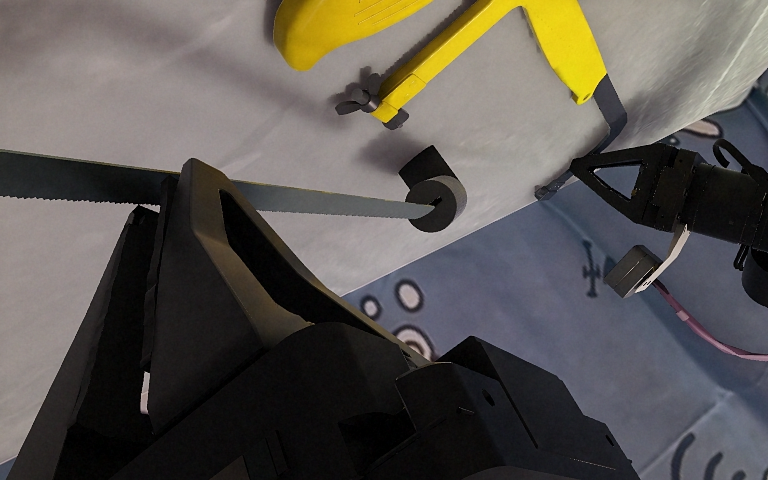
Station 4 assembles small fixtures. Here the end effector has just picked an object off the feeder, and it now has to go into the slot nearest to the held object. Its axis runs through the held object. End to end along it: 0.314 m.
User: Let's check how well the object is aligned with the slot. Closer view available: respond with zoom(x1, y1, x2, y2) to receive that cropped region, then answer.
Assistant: zoom(400, 180, 500, 280)
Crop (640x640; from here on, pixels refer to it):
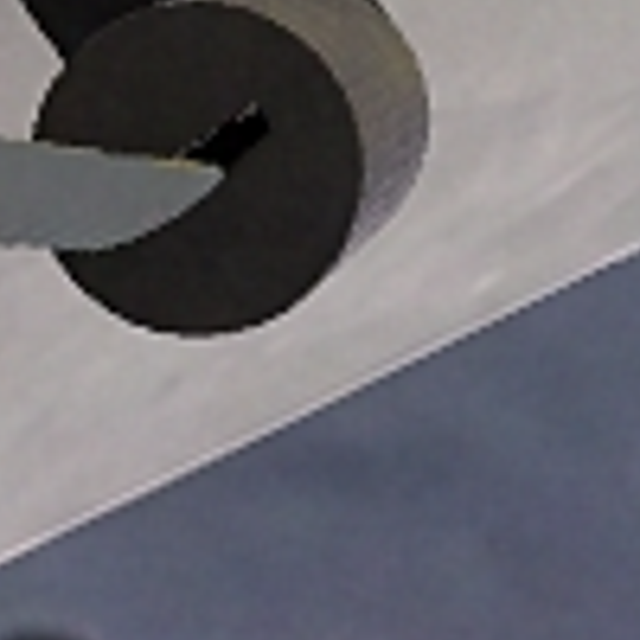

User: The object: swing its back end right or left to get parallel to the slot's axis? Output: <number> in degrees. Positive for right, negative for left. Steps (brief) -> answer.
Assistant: Leading end at (175, 211)
30 mm back along its center line: (52, 200)
If it were straight, that would be at (112, 251)
The difference has a component of 61.2 px left
At about 13.96 px/mm, that's 61.2 / 13.96 = 4.4 mm
Its back end leans asin(4.4 / 30) = 8° that way, so its leading end points right
Answer: 8

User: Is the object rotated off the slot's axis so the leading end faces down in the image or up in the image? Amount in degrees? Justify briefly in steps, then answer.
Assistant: Leading end at (175, 211)
30 mm back along its center line: (52, 200)
If it were straight, that would be at (112, 251)
The difference has a component of 49.0 px up in the image
At about 14.09 px/mm, that's 49.0 / 14.09 = 3.5 mm
Its back end leans asin(3.5 / 30) = 7° that way, so its leading end points down in the image
Answer: 7° down

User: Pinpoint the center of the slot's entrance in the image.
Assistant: (194, 170)

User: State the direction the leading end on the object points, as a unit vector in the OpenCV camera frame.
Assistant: [0.35, -0.01, 0.94]

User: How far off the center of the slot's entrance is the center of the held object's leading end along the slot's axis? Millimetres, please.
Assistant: Unclear when looking along the axis: probably 0 to 33 mm. A side view would settle it.

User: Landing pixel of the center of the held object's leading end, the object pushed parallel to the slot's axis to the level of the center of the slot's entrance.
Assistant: (228, 178)
